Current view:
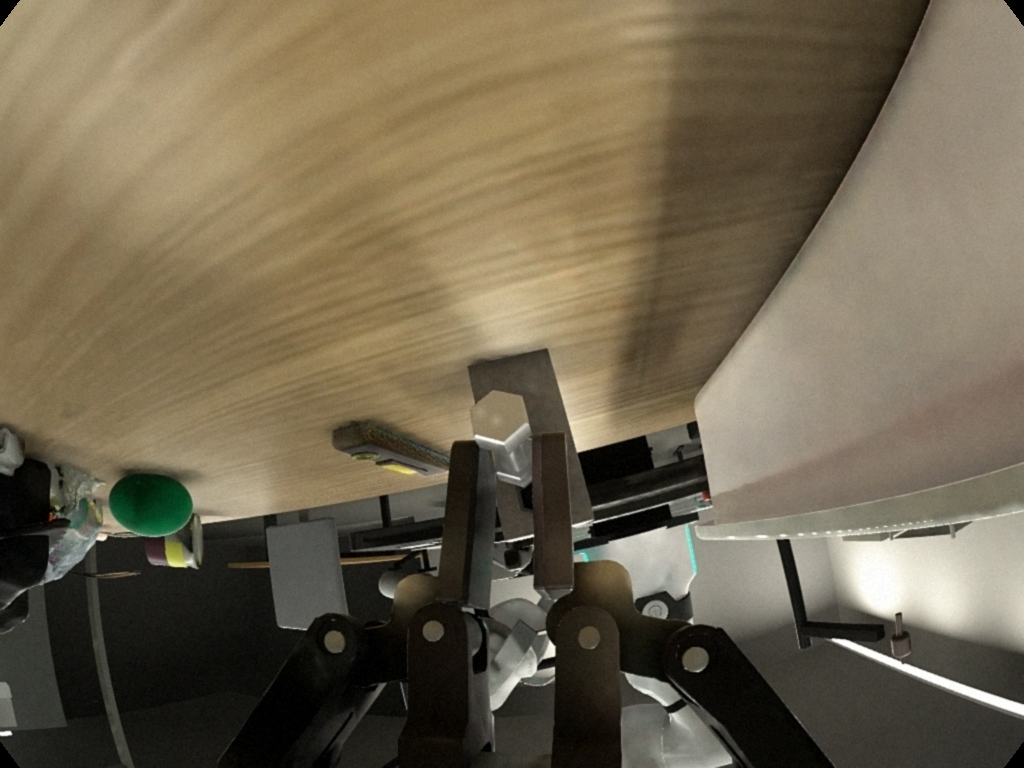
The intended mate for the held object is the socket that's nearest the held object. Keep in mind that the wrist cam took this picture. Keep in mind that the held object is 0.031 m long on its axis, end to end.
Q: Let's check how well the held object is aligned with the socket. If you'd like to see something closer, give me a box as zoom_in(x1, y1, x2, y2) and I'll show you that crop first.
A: zoom_in(430, 400, 610, 580)
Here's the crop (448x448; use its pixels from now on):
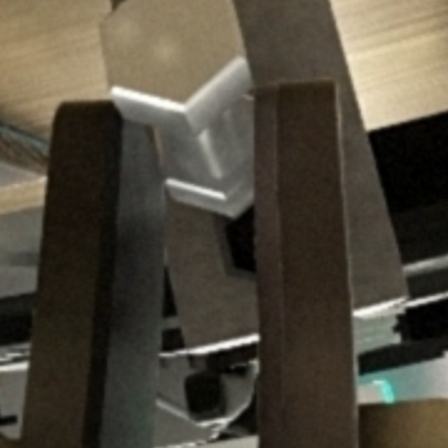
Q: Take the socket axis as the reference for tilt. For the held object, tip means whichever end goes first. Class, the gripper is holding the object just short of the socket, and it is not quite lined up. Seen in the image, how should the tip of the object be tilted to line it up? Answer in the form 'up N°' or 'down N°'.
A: up 9°
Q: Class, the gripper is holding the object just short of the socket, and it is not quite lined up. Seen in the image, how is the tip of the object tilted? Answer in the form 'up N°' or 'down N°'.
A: down 9°
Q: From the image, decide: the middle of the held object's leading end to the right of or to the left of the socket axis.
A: Left
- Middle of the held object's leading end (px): (220, 160)
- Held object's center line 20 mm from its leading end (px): (190, 90)
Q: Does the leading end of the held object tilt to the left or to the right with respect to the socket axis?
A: Right
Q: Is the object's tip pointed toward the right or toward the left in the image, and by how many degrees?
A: Toward the right, 6°
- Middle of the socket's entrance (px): (275, 228)
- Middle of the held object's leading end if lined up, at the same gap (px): (282, 187)
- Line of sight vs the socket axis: 7 degrees
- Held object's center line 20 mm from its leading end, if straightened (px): (214, 120)
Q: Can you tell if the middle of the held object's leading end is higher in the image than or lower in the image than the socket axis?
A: Higher
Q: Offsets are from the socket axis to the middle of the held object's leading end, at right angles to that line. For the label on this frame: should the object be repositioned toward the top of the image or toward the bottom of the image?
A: Bottom
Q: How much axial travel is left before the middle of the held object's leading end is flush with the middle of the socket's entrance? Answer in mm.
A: Unclear when looking along the axis: about 31 to 47 mm. A side view would settle it.
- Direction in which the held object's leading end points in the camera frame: [0.15, 0.49, 0.86]
